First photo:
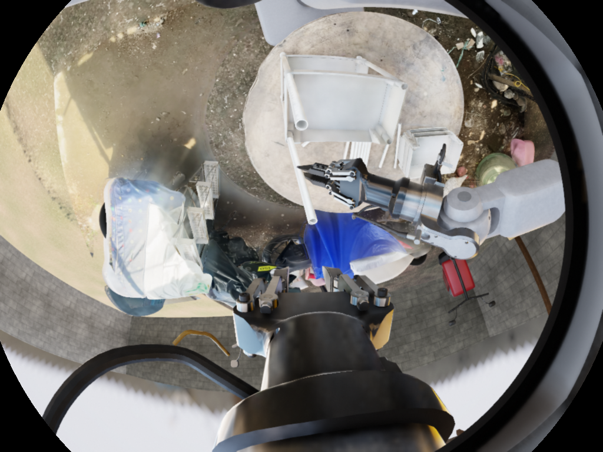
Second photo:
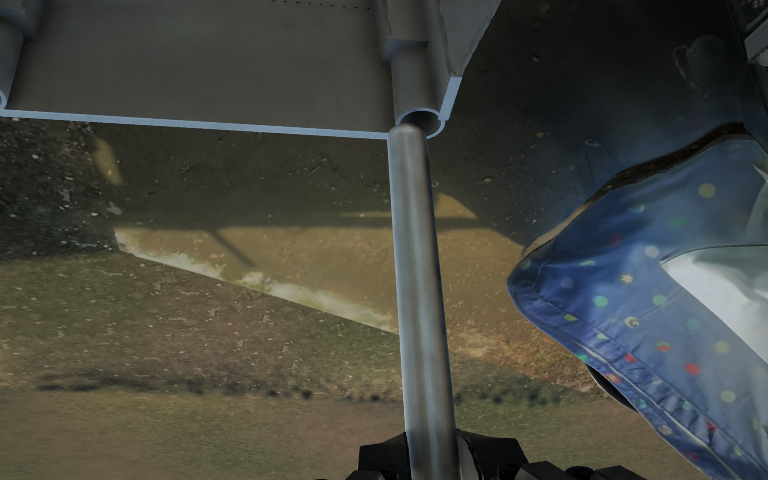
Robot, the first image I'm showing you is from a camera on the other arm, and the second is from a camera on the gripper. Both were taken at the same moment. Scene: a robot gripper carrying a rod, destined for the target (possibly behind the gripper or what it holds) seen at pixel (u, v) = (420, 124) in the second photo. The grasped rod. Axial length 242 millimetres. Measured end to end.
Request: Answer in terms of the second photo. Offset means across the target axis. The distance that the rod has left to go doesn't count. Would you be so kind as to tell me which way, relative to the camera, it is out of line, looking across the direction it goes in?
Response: Toward the camera

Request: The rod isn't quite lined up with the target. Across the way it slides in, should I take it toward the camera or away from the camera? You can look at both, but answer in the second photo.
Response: away

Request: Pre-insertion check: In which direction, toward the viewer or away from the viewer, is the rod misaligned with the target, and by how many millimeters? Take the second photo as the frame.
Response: Toward the viewer, 2 mm

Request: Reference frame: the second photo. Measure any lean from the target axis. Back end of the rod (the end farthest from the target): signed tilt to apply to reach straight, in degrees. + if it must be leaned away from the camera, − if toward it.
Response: 4°

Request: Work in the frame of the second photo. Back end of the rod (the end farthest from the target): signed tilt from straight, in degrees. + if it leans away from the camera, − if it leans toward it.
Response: -4°

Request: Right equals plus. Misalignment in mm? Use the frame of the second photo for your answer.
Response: -5 mm

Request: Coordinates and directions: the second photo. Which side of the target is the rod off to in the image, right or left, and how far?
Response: Left, 5 mm
